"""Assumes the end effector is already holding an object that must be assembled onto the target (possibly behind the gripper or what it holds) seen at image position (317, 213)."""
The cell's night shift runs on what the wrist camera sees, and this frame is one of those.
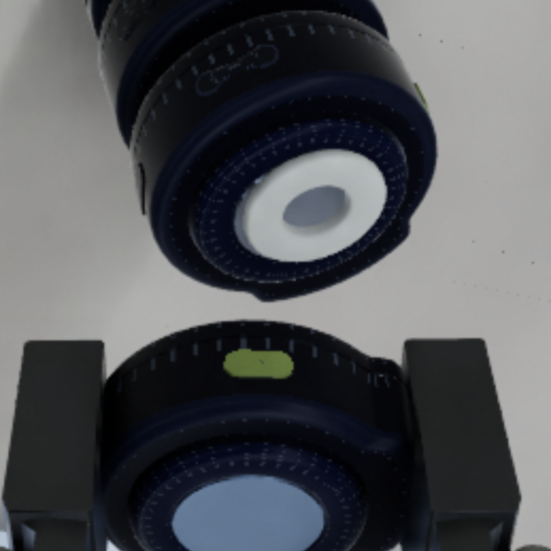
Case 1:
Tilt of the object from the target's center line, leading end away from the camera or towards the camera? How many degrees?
away, 7°
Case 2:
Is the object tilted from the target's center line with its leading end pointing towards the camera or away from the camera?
away
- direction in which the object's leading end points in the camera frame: [0.01, -0.78, 0.62]
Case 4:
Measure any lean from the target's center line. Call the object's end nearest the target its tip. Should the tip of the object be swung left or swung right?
It should be swung left.
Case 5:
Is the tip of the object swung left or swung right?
It's swung right.
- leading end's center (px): (254, 420)
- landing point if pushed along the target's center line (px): (216, 309)
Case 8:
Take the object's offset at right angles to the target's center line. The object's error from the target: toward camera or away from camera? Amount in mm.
Away from camera, 8.2 mm.
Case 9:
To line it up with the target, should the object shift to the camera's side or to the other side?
the camera's side
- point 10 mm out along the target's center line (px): (348, 290)
